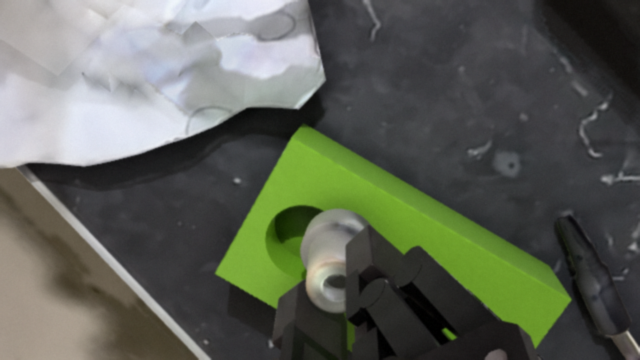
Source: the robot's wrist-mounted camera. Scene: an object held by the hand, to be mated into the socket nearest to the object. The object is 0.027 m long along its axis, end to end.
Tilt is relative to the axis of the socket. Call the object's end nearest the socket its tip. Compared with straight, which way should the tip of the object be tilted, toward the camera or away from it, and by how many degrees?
Away from the camera, 8°

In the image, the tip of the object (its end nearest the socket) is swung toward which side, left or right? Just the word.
right

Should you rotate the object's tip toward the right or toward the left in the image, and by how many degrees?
Toward the left, 2°

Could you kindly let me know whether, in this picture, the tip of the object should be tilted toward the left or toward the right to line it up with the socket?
The tip should be tilted toward the left.

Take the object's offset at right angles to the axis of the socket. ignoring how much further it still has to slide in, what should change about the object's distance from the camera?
make it farther

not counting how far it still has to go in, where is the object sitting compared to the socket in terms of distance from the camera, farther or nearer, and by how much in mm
nearer, 4.7 mm

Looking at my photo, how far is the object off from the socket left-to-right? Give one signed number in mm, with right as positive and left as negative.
+9.8 mm

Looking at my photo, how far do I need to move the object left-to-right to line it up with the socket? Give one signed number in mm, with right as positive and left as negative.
-9.8 mm
